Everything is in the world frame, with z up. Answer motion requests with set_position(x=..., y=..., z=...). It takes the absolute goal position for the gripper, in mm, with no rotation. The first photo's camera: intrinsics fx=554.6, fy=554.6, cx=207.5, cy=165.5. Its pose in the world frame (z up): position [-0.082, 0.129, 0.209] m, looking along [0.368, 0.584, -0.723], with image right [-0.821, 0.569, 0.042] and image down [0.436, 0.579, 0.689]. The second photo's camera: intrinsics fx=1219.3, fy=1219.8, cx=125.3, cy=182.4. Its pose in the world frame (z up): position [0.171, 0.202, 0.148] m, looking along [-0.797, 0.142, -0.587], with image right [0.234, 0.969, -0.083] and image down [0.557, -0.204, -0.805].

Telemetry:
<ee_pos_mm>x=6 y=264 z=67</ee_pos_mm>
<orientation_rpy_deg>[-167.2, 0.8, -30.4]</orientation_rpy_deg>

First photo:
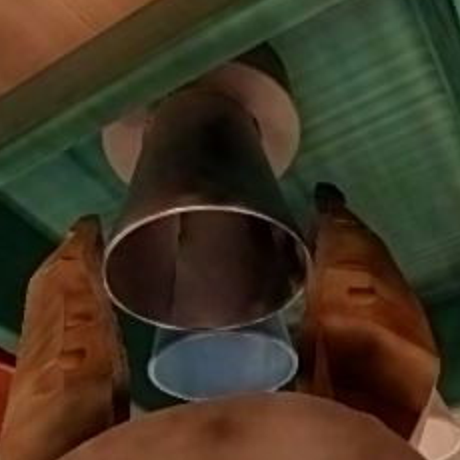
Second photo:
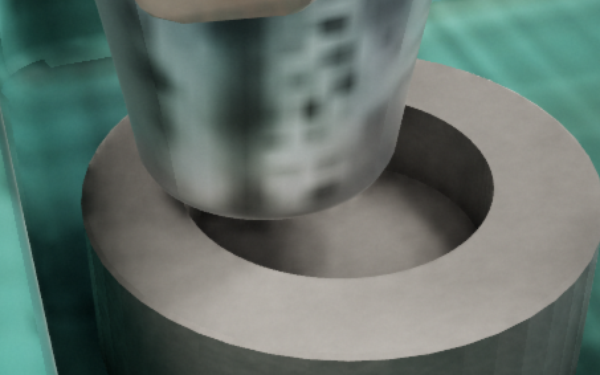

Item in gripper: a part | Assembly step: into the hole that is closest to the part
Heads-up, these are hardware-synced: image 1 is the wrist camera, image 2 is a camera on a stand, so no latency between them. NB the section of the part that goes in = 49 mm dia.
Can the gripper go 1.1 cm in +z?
set_position(x=6, y=264, z=78)

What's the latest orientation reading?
[-167.2, 0.8, -30.4]
